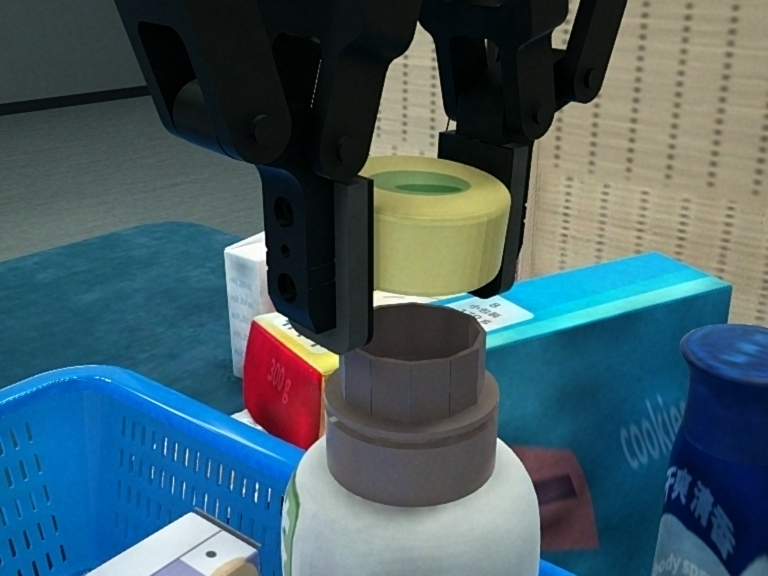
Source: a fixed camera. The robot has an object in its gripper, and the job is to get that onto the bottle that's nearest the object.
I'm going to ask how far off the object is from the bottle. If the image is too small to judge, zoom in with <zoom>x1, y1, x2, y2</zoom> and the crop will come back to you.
<zoom>300, 160, 560, 420</zoom>
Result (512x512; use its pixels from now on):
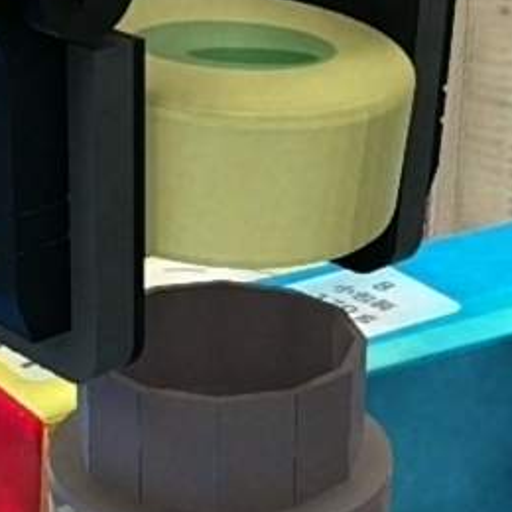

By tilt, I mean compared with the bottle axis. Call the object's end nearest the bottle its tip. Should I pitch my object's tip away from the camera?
No.

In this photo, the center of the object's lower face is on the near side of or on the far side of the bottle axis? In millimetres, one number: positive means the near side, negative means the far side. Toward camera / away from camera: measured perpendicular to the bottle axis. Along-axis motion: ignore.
-0.6
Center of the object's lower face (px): (218, 192)
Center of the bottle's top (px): (219, 336)
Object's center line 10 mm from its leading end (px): (227, 111)
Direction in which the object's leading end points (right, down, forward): [-0.08, 0.89, 0.45]
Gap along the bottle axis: 17.8 mm
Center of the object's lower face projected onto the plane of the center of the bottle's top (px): (217, 334)
